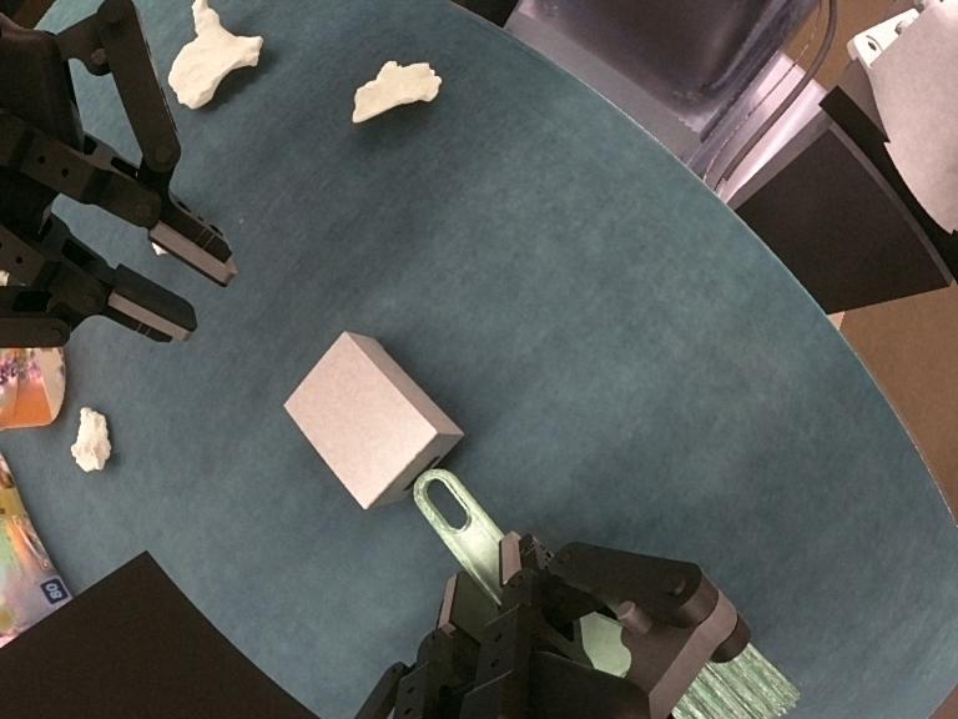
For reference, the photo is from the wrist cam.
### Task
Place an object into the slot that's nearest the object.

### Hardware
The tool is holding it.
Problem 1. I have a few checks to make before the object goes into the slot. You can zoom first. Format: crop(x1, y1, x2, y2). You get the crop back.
crop(360, 440, 530, 610)
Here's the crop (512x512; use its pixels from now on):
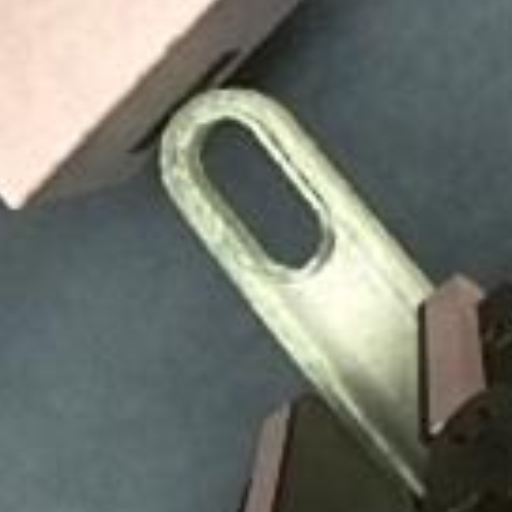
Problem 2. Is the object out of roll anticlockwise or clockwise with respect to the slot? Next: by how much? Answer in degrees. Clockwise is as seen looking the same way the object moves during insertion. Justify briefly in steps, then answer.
Across its leading end, its midline runs from (165,126) to (216,81)
Matched to the slot, that would run from (165,126) to (216,81)
So it's rolled about 0°
So: 0°
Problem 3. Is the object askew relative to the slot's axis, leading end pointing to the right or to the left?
right
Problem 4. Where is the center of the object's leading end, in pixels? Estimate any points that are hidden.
(190,104)
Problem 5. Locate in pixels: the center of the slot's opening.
(184,102)
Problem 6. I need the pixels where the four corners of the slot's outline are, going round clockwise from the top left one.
(224,51), (243,50), (146,150), (124,155)
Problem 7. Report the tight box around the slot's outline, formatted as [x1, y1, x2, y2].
[124, 50, 243, 155]
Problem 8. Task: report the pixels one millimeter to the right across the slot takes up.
6.7
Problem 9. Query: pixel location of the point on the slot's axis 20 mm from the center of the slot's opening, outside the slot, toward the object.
(277,201)
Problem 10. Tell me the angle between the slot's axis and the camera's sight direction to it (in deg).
77
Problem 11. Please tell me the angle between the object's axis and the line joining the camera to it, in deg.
77
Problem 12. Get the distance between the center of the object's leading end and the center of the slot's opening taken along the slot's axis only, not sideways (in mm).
1.4
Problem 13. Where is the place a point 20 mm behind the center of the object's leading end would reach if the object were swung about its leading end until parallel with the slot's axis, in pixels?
(284,203)
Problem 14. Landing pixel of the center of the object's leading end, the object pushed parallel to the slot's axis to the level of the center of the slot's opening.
(184,97)
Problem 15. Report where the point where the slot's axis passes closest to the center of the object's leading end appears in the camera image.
(190,109)
